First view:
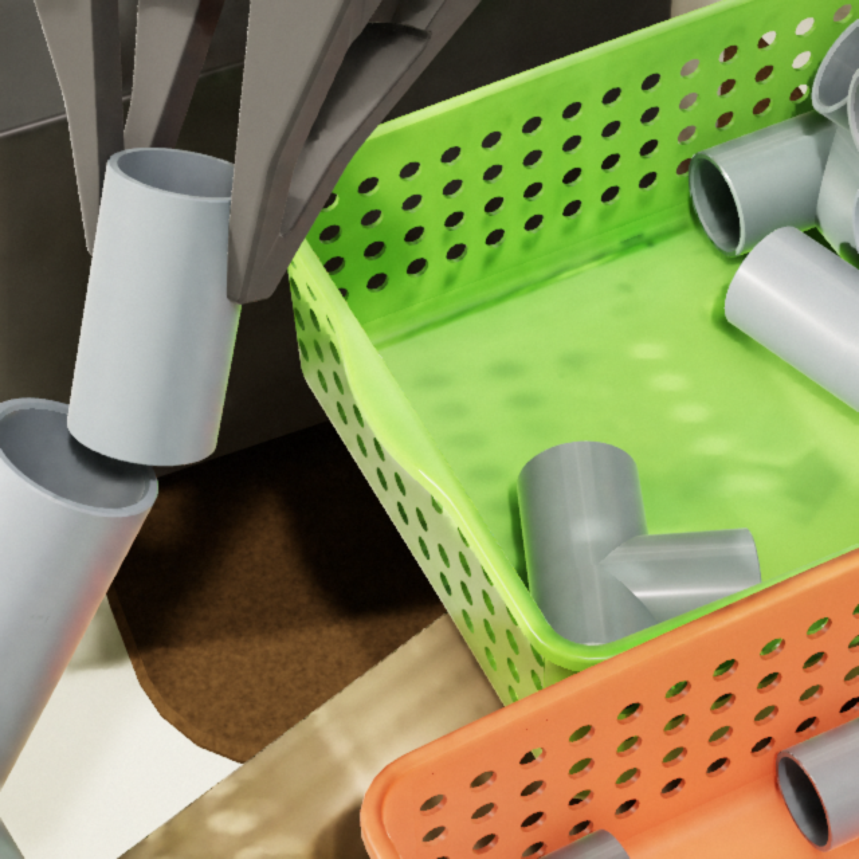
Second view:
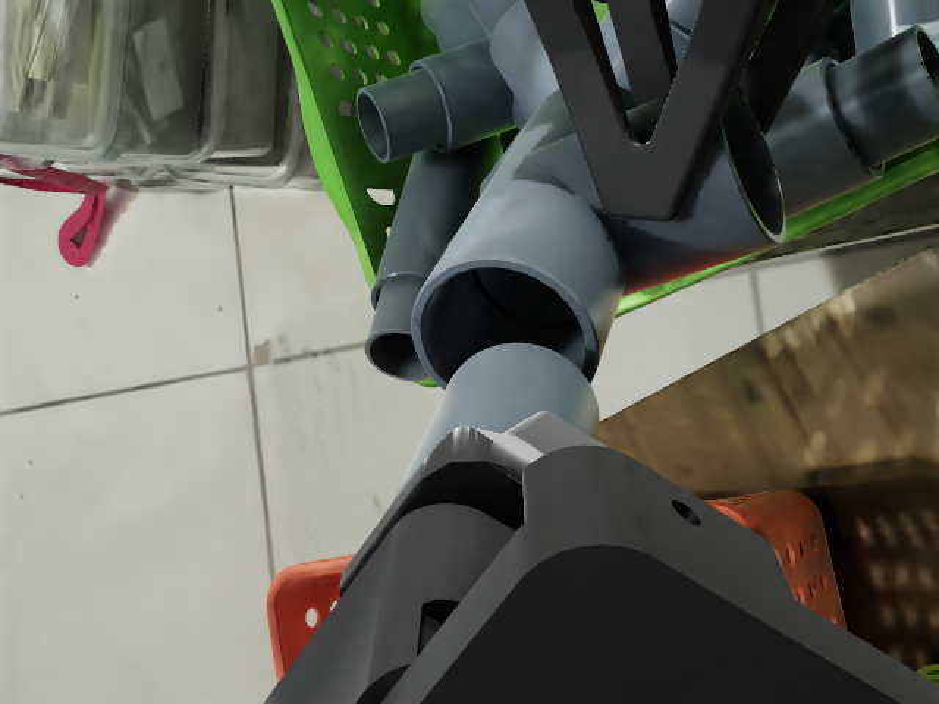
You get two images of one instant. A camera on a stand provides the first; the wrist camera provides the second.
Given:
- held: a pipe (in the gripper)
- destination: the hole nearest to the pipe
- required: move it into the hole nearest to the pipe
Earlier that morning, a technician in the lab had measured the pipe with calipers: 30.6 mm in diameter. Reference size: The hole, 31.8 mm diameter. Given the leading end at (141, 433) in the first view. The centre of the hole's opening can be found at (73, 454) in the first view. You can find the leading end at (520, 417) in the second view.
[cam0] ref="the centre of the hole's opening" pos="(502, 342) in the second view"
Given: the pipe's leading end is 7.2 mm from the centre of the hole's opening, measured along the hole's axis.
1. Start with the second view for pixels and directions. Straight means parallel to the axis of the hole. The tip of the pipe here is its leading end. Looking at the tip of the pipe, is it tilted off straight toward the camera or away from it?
Away

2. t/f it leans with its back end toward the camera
true
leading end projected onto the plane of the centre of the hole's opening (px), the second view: (529, 395)
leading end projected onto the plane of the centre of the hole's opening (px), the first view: (127, 461)
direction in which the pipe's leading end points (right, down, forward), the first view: [-0.20, 0.91, 0.38]
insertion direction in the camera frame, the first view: [-0.46, 0.78, 0.43]

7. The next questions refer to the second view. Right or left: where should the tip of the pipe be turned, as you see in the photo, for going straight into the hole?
right

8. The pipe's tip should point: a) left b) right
b
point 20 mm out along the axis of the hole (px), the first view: (112, 376)

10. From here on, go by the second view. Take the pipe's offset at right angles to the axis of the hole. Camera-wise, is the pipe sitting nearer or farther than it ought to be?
farther

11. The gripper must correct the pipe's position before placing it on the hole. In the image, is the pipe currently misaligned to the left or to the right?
To the right

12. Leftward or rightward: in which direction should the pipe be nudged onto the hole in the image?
Leftward
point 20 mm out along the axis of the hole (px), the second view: (473, 402)
